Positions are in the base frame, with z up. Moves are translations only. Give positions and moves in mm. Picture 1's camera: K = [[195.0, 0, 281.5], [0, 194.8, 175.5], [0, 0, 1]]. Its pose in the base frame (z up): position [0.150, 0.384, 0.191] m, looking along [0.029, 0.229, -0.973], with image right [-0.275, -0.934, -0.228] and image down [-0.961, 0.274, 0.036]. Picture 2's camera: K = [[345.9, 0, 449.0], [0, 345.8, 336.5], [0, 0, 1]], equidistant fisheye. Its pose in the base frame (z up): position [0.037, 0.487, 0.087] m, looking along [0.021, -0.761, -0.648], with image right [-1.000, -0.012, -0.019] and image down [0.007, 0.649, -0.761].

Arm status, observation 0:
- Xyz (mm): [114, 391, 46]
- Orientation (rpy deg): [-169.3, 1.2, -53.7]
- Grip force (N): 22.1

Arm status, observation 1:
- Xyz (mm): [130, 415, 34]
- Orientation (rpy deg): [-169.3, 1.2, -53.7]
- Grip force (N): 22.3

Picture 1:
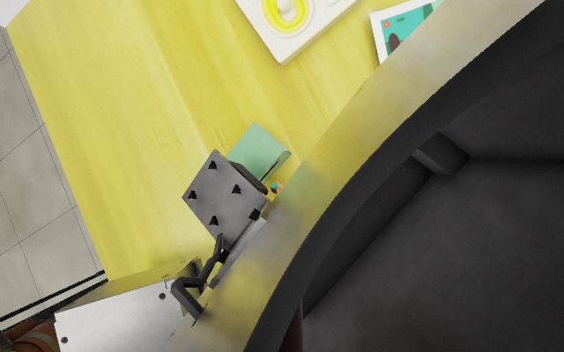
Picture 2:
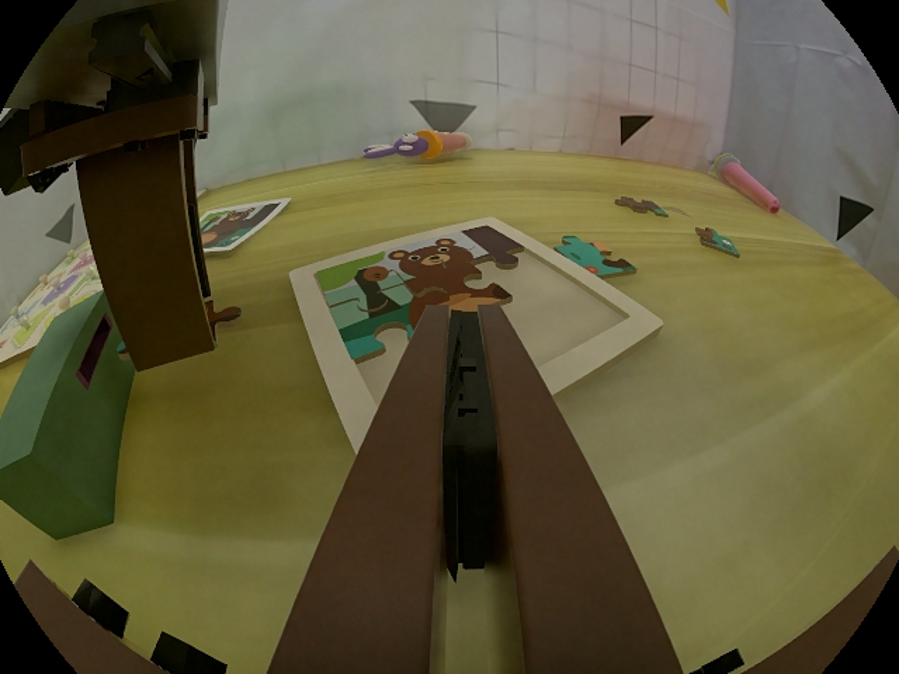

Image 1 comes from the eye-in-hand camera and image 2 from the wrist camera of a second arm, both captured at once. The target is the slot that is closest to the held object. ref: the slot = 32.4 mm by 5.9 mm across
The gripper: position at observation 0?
[114, 391, 46]

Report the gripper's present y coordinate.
415 mm
